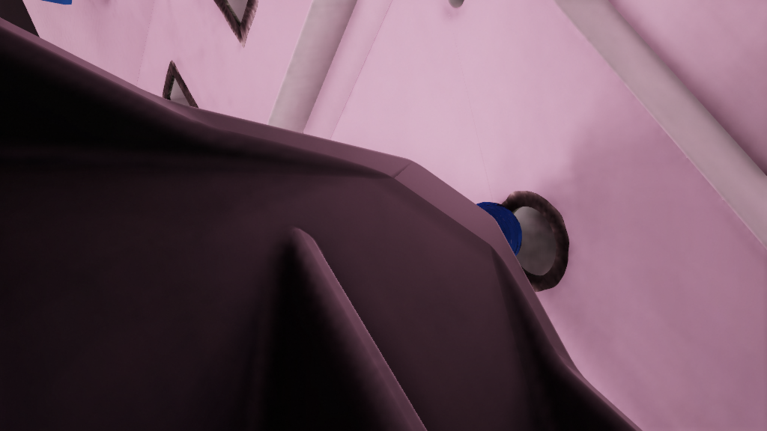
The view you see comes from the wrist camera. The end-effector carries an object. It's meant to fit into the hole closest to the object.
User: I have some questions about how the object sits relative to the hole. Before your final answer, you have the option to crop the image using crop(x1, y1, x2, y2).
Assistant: crop(450, 140, 620, 310)
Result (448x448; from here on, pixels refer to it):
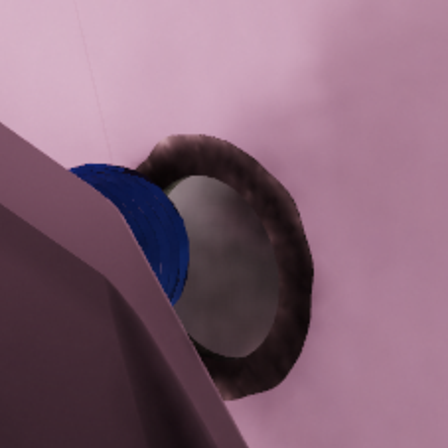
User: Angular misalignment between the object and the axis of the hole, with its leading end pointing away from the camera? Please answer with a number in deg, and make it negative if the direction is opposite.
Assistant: +27.1
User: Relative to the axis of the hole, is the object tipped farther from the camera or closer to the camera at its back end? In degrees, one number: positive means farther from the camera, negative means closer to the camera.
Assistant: -27.1
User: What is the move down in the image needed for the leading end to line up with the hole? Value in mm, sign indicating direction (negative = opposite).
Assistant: +2.1
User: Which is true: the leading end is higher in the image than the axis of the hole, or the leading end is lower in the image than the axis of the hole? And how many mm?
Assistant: Higher, 2.1 mm
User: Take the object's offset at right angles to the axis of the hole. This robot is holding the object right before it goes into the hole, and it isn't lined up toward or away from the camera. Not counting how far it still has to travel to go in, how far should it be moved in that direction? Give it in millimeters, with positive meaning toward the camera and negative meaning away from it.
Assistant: +2.2 mm
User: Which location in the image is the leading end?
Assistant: (106, 249)
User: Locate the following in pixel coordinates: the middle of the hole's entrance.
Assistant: (209, 268)
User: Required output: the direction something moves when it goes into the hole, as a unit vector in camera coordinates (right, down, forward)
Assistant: [0.81, -0.18, 0.56]
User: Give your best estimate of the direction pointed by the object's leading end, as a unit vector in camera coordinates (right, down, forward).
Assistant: [0.46, -0.12, 0.88]
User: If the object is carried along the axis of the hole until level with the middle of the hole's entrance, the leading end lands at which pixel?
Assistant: (166, 233)
